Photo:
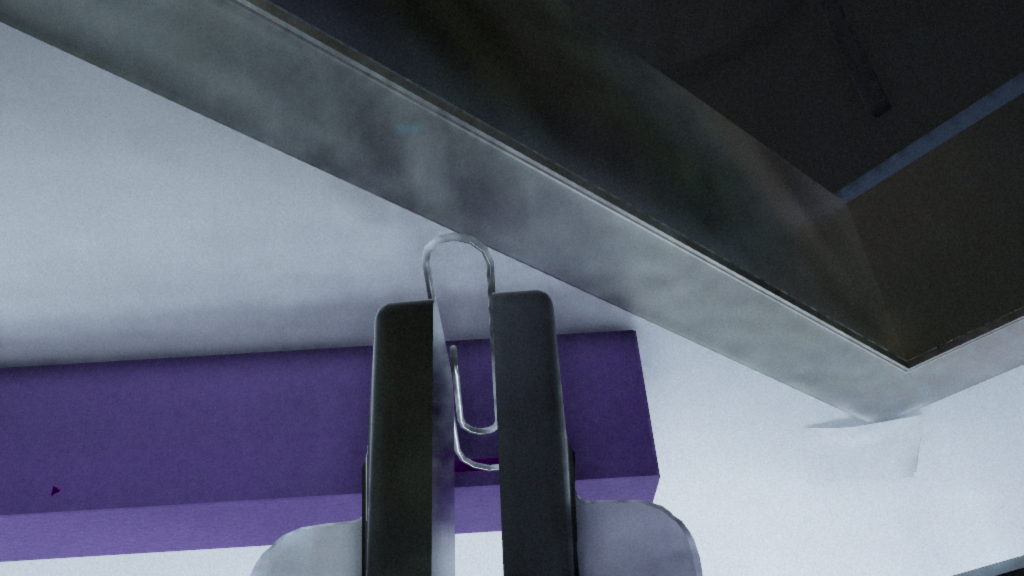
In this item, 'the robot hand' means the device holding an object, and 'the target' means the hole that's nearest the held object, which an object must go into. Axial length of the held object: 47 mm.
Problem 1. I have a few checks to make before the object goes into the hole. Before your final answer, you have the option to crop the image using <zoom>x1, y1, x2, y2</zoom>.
<zoom>380, 320, 590, 530</zoom>
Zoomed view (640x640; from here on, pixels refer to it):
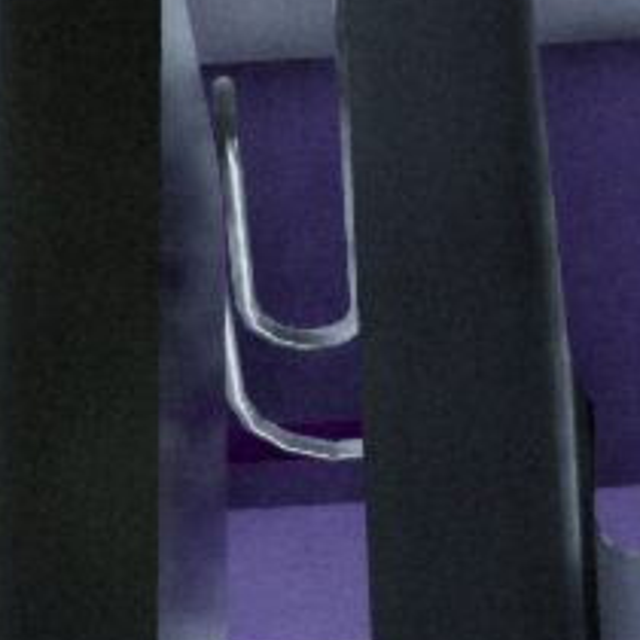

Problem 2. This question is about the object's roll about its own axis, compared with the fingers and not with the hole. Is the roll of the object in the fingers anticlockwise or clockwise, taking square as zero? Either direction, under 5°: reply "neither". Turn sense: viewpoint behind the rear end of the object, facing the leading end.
clockwise

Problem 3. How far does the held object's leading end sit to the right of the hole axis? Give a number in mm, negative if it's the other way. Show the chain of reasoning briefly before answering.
Leading end at (332, 456), hole at (288, 442)
Gap along the axis ≈ 1.0 mm
Pushed straight in, it lands at (333, 464)
Its miss has a component of 41.2 px to the right
Scale that way ≈ 19.54 px/mm
Offset = 41.2 / 19.54 = 2.1 mm
Final answer: 2.1

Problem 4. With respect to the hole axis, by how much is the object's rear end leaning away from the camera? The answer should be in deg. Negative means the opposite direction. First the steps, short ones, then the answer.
If it were straight, the object would be seen about 24° from end-on
It's seen about 35° from end-on
Its rear end leans 35 - 24 = 11° further from the camera, so its leading end points nearer to the camera
Final answer: 11
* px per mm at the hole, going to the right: 19.5
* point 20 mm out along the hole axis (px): (258, 259)
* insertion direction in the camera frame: [0.03, 0.58, 0.81]
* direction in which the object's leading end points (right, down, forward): [0.04, 0.73, 0.68]
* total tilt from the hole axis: 11°
